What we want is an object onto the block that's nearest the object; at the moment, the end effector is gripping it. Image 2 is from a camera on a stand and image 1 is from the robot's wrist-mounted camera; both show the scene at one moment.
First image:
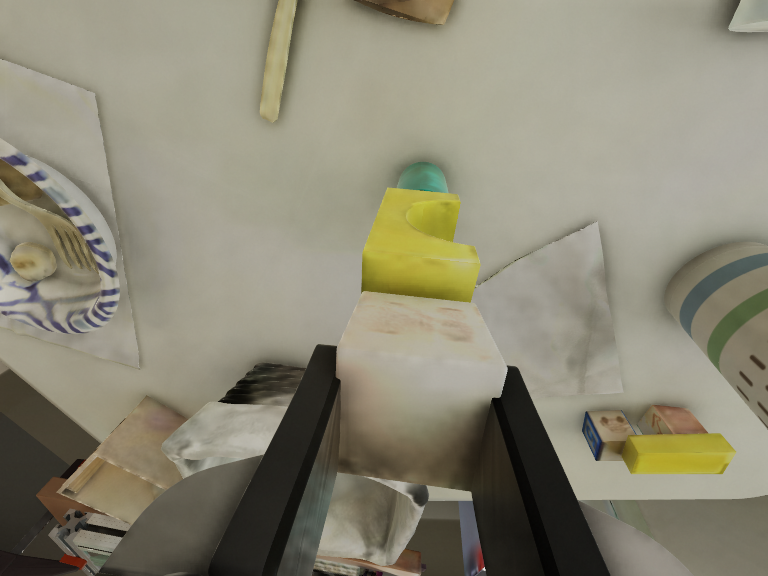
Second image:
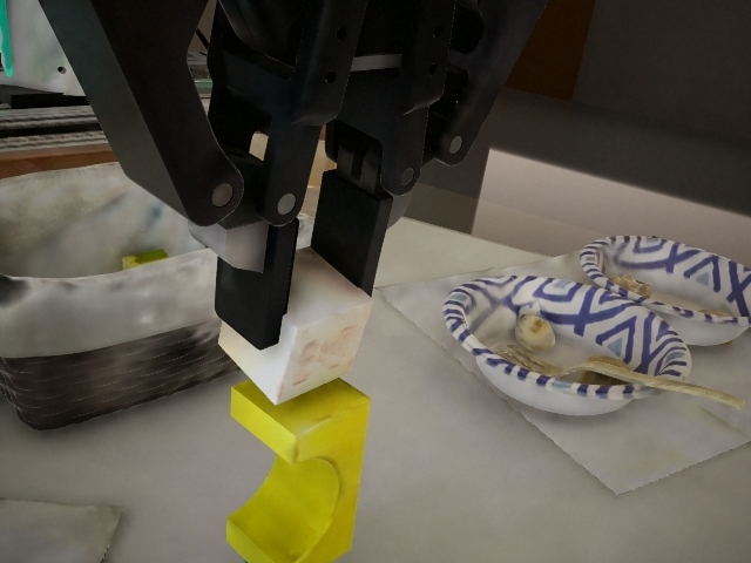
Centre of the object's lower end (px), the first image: (412, 346)
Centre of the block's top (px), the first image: (414, 304)
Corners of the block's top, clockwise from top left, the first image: (361, 249), (482, 262), (458, 351), (359, 338)
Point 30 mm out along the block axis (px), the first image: (409, 395)
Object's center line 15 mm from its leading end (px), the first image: (411, 380)
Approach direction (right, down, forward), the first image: [0.11, -0.53, 0.84]
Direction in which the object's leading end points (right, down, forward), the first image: [0.09, -0.33, 0.94]
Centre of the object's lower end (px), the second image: (284, 358)
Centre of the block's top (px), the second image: (301, 392)
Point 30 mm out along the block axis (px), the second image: (308, 301)
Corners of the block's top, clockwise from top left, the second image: (230, 385), (306, 355), (372, 398), (294, 436)
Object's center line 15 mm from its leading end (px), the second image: (294, 320)
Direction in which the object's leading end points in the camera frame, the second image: [-0.27, 0.79, 0.56]
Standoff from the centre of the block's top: 7.7 mm
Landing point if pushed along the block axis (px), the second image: (282, 380)
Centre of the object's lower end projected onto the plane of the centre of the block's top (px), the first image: (413, 327)
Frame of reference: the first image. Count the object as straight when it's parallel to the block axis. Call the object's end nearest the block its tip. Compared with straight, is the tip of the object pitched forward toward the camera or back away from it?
The tip is pitched back away from the camera.
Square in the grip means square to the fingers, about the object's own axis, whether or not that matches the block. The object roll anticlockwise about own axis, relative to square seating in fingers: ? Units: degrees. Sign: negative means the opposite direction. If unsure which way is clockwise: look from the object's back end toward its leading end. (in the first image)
-1
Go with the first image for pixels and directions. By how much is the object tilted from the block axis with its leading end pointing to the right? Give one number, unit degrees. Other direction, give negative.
-1
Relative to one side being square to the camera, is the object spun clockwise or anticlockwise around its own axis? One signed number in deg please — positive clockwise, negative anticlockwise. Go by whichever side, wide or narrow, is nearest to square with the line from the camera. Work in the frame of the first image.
6
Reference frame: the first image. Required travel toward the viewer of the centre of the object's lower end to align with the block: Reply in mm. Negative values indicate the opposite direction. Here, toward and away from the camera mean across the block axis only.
8.0
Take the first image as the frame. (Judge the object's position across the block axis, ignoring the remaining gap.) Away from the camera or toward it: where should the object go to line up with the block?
Toward it
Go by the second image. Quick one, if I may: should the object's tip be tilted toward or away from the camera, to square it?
Toward
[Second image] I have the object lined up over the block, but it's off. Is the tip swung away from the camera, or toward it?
Away from the camera.
